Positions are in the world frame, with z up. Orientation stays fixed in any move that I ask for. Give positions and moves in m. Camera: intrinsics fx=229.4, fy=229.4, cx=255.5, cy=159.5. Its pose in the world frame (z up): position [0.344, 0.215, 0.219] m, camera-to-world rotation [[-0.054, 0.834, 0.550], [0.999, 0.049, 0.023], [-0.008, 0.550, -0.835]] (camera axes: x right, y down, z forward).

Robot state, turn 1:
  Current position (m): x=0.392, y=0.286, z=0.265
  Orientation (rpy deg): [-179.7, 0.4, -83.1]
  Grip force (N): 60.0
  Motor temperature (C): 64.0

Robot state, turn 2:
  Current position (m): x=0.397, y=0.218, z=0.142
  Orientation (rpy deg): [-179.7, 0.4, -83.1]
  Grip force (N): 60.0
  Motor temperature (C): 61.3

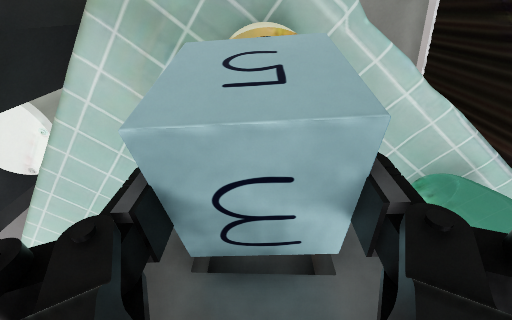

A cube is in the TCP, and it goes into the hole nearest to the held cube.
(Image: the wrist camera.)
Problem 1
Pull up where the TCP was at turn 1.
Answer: x=0.392, y=0.286, z=0.265
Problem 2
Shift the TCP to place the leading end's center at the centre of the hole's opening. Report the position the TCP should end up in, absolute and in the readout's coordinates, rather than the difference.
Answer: x=0.414, y=0.219, z=0.142
